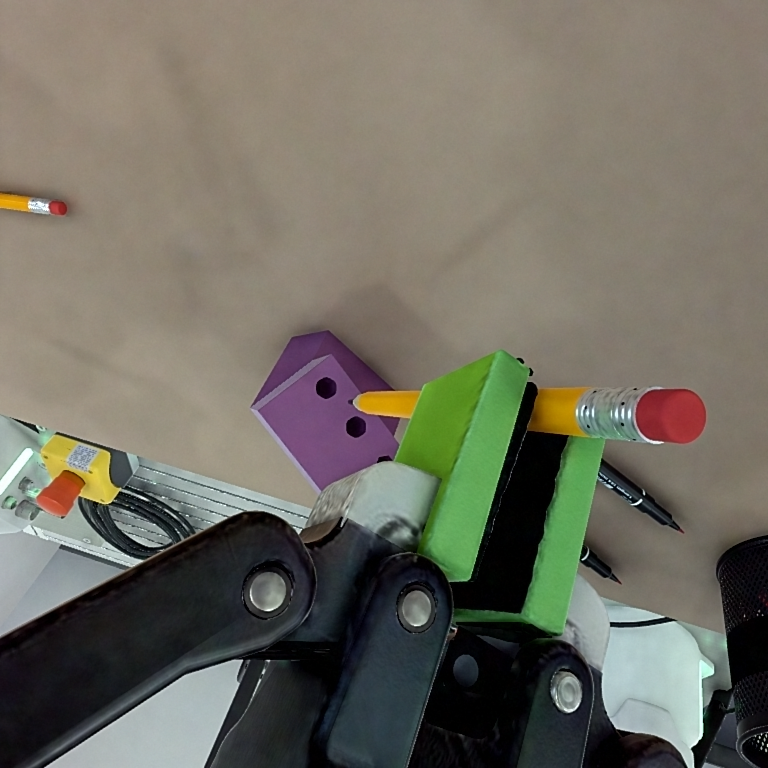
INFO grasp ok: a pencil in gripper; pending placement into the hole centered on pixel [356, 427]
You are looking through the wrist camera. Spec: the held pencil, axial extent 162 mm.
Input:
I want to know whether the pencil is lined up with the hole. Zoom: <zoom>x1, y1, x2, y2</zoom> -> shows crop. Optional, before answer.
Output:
<zoom>270, 350, 380, 460</zoom>
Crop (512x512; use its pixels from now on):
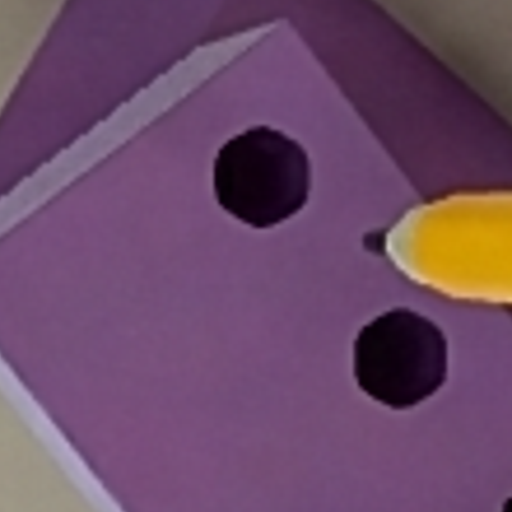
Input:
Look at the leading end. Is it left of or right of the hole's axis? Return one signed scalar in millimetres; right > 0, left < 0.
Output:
-8
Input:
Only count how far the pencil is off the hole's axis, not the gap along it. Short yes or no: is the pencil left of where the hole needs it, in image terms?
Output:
Yes
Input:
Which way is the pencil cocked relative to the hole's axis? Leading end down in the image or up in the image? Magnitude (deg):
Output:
0°
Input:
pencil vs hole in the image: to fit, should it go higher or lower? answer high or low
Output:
low
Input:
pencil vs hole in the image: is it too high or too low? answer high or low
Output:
high
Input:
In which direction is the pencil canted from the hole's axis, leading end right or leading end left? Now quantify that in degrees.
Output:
Left, 1°
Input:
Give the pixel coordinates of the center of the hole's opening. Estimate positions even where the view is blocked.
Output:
(400, 358)
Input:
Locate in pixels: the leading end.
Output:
(370, 241)
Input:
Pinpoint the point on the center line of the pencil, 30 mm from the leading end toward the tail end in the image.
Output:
(474, 246)
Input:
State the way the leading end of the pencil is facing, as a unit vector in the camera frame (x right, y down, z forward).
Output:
[-0.30, 0.02, 0.95]
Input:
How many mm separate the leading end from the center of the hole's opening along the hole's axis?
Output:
Can't tell exactly when looking along the axis: probably 9 to 35 mm. A look from the side would help.
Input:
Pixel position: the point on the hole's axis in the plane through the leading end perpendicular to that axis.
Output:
(462, 371)
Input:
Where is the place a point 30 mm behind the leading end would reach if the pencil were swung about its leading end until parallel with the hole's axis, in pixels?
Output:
(465, 246)
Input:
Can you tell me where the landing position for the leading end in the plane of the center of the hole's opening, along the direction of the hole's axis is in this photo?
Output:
(316, 239)
